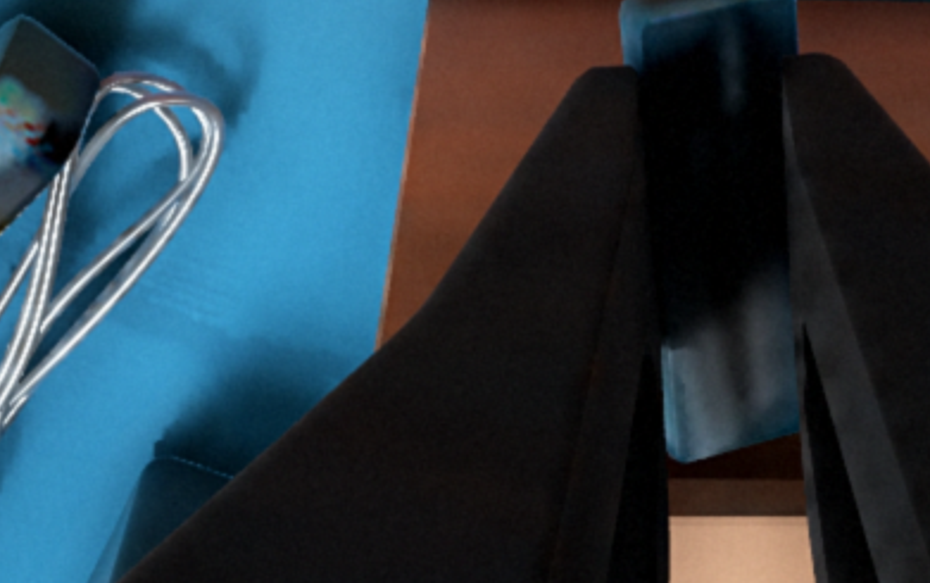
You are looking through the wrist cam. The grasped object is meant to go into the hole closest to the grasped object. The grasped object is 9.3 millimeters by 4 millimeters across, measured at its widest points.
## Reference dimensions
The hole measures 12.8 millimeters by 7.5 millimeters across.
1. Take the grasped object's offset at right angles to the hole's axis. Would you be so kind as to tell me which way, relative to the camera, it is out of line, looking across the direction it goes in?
Toward the camera
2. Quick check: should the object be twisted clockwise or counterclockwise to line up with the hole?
clockwise
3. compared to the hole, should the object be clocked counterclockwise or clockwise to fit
clockwise
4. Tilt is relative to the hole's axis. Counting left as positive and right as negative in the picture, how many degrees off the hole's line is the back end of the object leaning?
5°
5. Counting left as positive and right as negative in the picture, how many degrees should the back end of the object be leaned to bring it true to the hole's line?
-5°
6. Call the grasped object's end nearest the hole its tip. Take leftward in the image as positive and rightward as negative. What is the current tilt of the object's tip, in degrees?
-5°
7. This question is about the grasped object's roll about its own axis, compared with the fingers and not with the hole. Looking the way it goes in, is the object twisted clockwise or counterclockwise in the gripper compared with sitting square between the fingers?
It's twisted counterclockwise in the gripper.
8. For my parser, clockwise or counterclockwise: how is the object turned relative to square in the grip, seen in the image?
counterclockwise
